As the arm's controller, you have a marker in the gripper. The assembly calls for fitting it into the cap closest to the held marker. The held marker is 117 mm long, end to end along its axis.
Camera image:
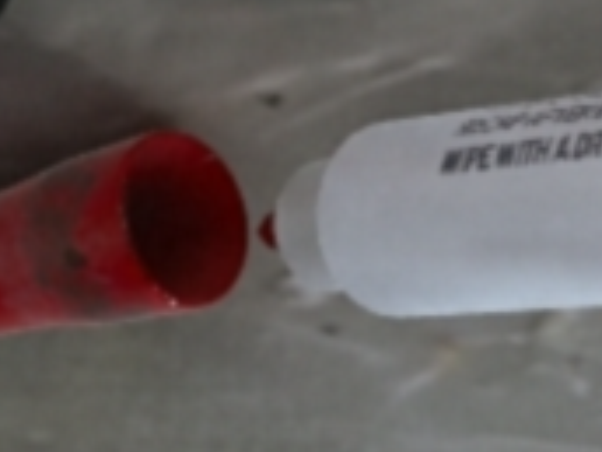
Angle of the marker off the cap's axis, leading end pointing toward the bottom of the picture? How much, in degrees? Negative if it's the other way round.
-5
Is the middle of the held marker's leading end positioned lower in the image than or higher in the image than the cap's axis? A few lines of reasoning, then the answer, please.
Leading end at (260, 232), cap at (187, 217)
Gap along the axis ≈ 6.9 mm
Pushed straight in, it lands at (188, 250)
Its miss has a component of 31.5 px toward the bottom of the picture
Scale that way ≈ 13.14 px/mm
Offset = 31.5 / 13.14 = 2.4 mm
Answer: Lower
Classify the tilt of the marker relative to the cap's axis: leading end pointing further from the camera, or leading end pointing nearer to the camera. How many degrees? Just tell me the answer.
Further, 14 degrees
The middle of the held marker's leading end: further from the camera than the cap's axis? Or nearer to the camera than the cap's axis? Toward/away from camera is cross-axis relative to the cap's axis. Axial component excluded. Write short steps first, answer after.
Leading end at (260, 232), cap at (187, 217)
Gap along the axis ≈ 6.9 mm
Pushed straight in, it lands at (188, 250)
Its miss has a component of 7.4 px nearer to the camera
Scale that way ≈ 9.34 px/mm
Offset = 7.4 / 9.34 = 0.8 mm
Answer: Nearer
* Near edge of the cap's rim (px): (127, 232)
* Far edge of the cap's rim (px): (242, 204)
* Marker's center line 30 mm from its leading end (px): (547, 204)
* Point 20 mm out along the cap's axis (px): (401, 163)
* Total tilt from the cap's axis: 15 degrees
